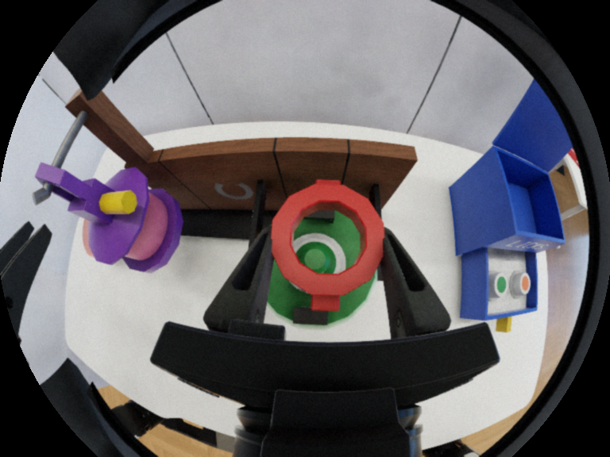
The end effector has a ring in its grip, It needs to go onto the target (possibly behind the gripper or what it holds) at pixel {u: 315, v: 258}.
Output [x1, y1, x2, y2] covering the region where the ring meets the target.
[170, 110, 400, 340]
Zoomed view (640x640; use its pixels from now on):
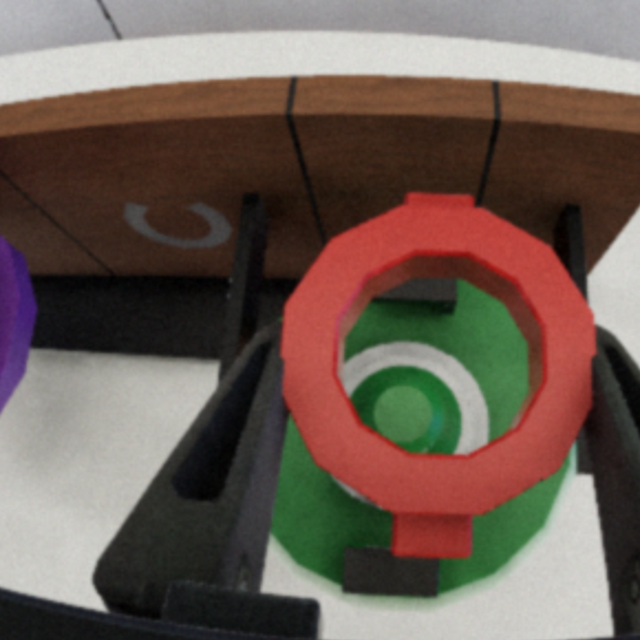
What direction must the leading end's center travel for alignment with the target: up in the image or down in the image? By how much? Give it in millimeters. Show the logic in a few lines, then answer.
Leading end at (436, 366), target at (403, 413)
Gap along the axis ≈ 18.4 mm
Pushed straight on, it lands at (432, 383)
Its miss has a component of 29.9 px up in the image
Scale that way ≈ 4.06 px/mm
Offset = 29.9 / 4.06 = 7.4 mm
Final answer: Down, 7.4 mm
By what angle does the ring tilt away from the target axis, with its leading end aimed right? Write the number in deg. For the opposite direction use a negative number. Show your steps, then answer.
Leading end at (436, 366)
10 mm back along its center line: (440, 354)
If it were straight, that would be at (439, 354)
The difference has a component of 0.4 px right
At about 5.06 px/mm, that's 0.4 / 5.06 = 0.1 mm
Its rear end leans asin(0.1 / 10) = 1° that way, so its leading end points left
Final answer: -1
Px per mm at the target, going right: 4.2
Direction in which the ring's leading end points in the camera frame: [0.03, 0.28, 0.96]
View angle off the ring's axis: 13 degrees
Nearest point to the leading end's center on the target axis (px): (403, 400)
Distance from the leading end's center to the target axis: 10.3 mm
